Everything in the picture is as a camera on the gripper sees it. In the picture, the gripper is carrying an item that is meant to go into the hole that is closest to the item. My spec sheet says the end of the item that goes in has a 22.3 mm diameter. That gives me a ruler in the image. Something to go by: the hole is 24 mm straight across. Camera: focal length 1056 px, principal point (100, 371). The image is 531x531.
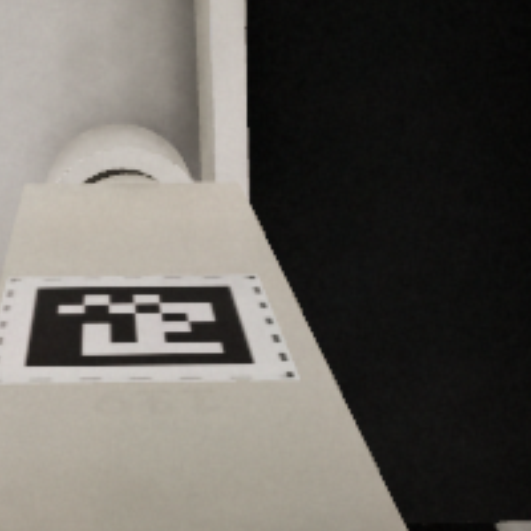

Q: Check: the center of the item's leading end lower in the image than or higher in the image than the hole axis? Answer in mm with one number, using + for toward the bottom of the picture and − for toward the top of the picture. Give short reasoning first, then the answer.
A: Leading end at (127, 232), hole at (121, 229)
Gap along the axis ≈ 32.7 mm
Pushed straight in, it lands at (118, 185)
Its miss has a component of 44.2 px toward the top of the picture
Scale that way ≈ 4.98 px/mm
Offset = 44.2 / 4.98 = 8.9 mm
Answer: -8.9

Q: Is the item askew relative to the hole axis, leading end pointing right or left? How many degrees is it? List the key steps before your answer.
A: Leading end at (127, 232)
50 mm back along its center line: (137, 351)
If it were straight, that would be at (148, 345)
The difference has a component of 10.7 px left
At about 8.1 px/mm, that's 10.7 / 8.1 = 1.3 mm
Its back end leans asin(1.3 / 50) = 1° that way, so its leading end points right
Answer: Right, 1°

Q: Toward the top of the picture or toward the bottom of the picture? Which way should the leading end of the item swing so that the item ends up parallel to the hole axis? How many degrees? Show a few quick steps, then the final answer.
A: Leading end at (127, 232)
50 mm back along its center line: (137, 351)
If it were straight, that would be at (148, 345)
The difference has a component of 6.2 px toward the bottom of the picture
At about 7.51 px/mm, that's 6.2 / 7.51 = 0.8 mm
Its back end leans asin(0.8 / 50) = 1° that way, so its leading end points toward the top of the picture
Answer: Down, 1°
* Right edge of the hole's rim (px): (183, 229)
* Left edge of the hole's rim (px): (60, 230)
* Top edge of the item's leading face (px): (127, 172)
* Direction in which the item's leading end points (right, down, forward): [0.00, -0.41, 0.91]
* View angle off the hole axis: 16°
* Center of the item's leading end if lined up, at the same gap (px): (130, 282)
